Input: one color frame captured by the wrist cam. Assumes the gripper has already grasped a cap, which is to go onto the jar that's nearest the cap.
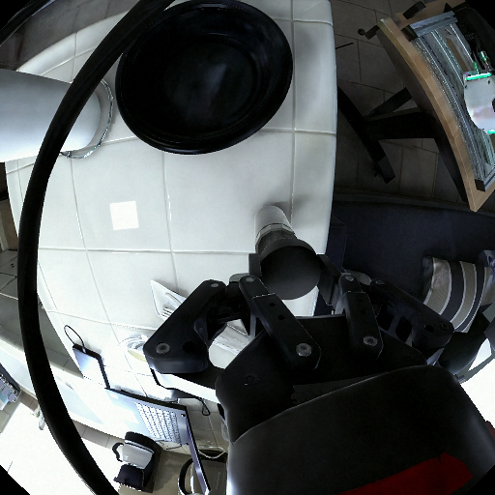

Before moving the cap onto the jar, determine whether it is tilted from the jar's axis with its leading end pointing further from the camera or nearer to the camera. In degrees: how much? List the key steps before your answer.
If it were straight, the cap would be seen about 29° from end-on
It's seen about 33° from end-on
Its tail end leans 33 - 29 = 4° further from the camera, so its leading end points nearer to the camera
Final answer: Nearer, 4°

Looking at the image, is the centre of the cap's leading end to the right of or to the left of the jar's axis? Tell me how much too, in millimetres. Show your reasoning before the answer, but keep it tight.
Leading end at x=287, y=265, jar at x=277, y=249
Gap along the axis ≈ 33.1 mm
Pushed straight on, it lands at x=282, y=247
Its miss has a component of 4.7 px to the right
Scale that way ≈ 1.15 px/mm
Offset = 4.7 / 1.15 = 4.1 mm
Final answer: Right, 4.1 mm

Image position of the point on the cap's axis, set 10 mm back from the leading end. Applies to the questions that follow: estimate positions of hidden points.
x=289, y=273

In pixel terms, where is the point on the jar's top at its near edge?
x=271, y=228

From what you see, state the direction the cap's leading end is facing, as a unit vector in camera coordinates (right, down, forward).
[0.00, -0.46, 0.89]

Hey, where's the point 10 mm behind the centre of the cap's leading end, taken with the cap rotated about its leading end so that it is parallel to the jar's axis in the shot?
x=289, y=272

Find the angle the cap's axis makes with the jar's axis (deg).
4°
